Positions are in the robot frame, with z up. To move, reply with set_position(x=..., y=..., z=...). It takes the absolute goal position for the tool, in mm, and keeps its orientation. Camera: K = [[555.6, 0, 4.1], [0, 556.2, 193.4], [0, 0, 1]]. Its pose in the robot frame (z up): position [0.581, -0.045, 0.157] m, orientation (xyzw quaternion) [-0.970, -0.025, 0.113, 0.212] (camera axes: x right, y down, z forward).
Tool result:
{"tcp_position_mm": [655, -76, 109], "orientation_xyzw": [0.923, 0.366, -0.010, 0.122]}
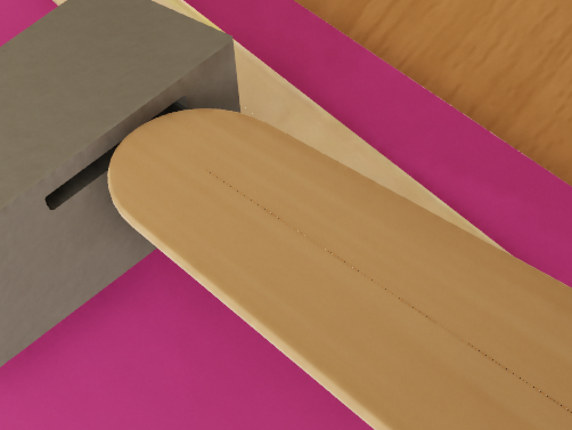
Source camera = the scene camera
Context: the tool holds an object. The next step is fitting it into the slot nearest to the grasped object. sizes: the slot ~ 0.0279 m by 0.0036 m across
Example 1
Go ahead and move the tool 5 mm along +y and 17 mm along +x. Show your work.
Now at [655, -76, 109]
Move by [17, 5, 0]
x: 655 + 17 = 672
y: -76 + 5 = -71
z: 109 + 0 = 109
Answer: set_position(x=672, y=-71, z=109)
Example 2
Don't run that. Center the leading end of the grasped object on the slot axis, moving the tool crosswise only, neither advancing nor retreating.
set_position(x=653, y=-79, z=106)
